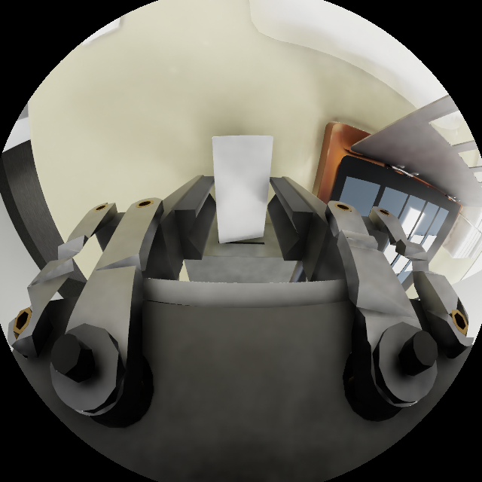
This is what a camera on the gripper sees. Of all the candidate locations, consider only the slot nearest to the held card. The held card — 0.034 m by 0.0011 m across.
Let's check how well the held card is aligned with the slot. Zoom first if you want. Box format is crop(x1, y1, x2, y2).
crop(190, 110, 350, 270)
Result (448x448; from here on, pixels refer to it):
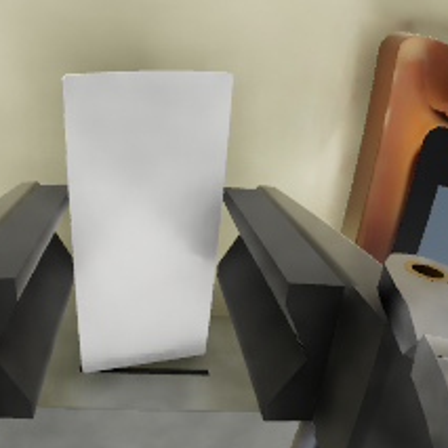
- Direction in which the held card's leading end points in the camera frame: [-0.01, 0.75, 0.66]
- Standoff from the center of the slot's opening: 1.9 mm
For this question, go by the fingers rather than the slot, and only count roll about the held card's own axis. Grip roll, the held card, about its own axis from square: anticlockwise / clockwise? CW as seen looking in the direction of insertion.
Anticlockwise
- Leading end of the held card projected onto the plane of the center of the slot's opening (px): [144, 367]
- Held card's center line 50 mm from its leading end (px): [148, 184]
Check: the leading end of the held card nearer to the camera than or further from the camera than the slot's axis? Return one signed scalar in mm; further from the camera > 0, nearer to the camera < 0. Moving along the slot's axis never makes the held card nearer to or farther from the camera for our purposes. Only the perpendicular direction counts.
1.5
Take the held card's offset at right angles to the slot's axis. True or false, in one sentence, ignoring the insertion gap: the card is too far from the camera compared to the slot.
True, it is too far from the camera.
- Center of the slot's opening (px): [144, 371]
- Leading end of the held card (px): [145, 362]
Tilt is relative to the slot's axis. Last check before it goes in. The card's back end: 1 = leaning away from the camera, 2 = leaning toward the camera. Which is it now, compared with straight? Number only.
2
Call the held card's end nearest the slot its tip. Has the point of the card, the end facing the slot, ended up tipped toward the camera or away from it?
Away from it
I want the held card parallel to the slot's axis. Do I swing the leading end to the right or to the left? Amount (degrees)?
Left, 1 degree
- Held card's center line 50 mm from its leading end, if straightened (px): [155, 181]
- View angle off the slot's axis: 50 degrees
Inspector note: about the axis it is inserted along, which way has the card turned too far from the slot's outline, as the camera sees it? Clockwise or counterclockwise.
counterclockwise
